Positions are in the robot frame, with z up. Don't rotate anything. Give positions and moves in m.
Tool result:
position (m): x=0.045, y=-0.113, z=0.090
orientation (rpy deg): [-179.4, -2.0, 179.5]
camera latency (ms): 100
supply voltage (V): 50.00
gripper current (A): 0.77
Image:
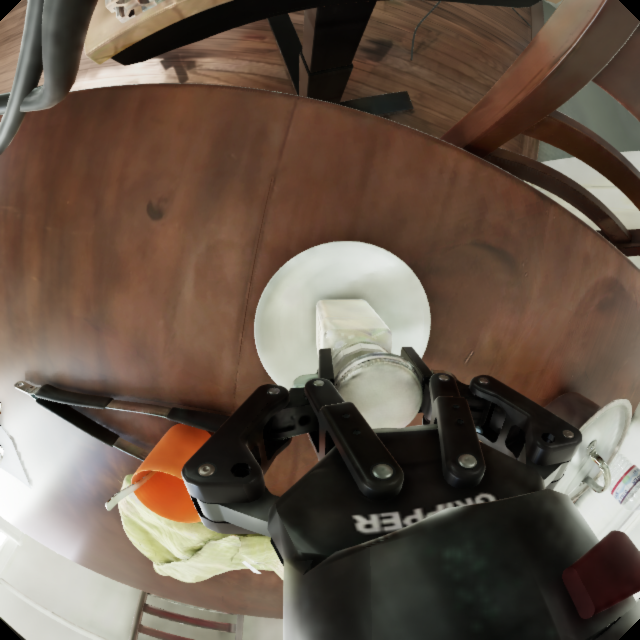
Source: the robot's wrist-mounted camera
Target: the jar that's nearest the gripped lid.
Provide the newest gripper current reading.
0.77 A

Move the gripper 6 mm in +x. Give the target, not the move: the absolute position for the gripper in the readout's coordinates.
x=0.051, y=-0.113, z=0.090
